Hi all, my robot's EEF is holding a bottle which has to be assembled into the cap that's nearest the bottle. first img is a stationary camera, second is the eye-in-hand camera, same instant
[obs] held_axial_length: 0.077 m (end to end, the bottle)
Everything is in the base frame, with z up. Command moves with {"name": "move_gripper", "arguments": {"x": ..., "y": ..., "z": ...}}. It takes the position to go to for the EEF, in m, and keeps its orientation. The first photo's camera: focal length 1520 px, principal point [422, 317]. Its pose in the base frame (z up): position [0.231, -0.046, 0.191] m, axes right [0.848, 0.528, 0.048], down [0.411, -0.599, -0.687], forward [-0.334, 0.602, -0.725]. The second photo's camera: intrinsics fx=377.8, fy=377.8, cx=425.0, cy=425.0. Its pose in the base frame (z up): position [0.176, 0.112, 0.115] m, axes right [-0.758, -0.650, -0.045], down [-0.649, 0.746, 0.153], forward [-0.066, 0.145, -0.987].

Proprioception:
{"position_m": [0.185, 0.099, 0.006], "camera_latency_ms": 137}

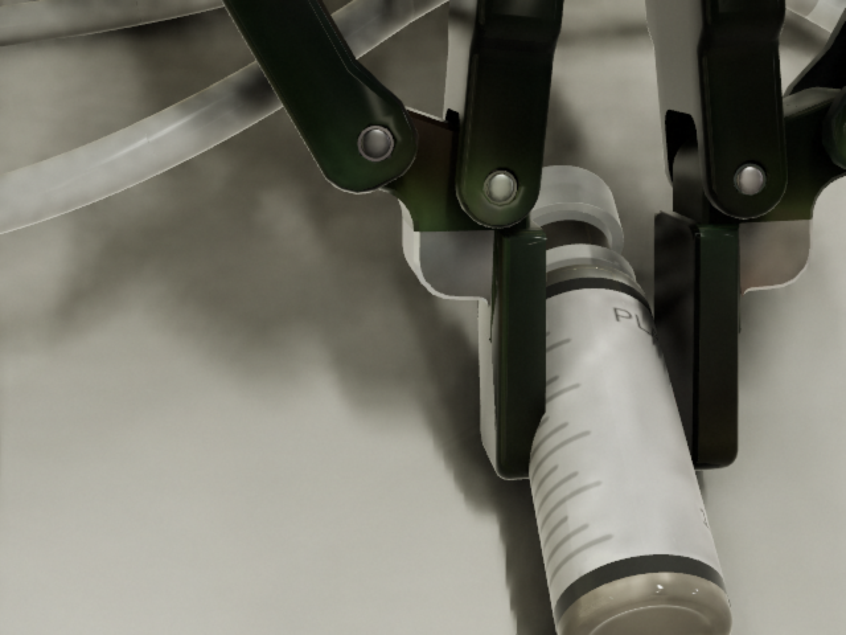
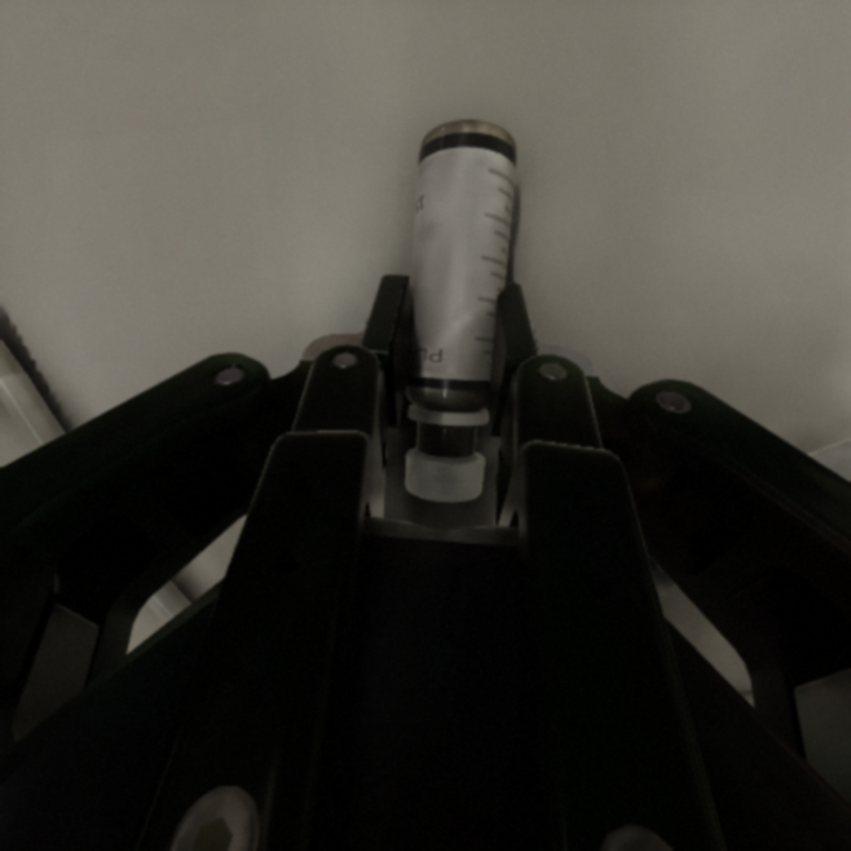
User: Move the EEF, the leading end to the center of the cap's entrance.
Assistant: {"name": "move_gripper", "arguments": {"x": 0.184, "y": 0.100, "z": 0.006}}
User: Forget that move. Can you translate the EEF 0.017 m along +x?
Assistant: {"name": "move_gripper", "arguments": {"x": 0.202, "y": 0.099, "z": 0.006}}
